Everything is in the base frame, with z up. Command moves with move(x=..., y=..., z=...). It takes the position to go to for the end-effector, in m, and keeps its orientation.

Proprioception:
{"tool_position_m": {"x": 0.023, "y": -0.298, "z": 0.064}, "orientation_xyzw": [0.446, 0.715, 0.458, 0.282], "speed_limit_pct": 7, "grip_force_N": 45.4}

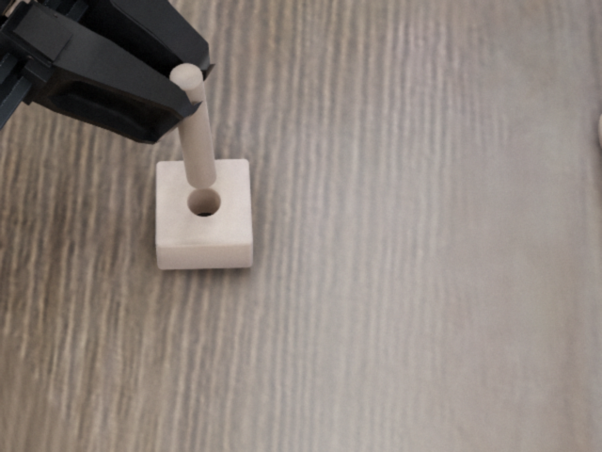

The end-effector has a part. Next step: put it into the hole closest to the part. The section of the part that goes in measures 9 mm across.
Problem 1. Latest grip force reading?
45.4 N

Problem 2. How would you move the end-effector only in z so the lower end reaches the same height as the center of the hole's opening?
move(x=0.023, y=-0.298, z=0.049)
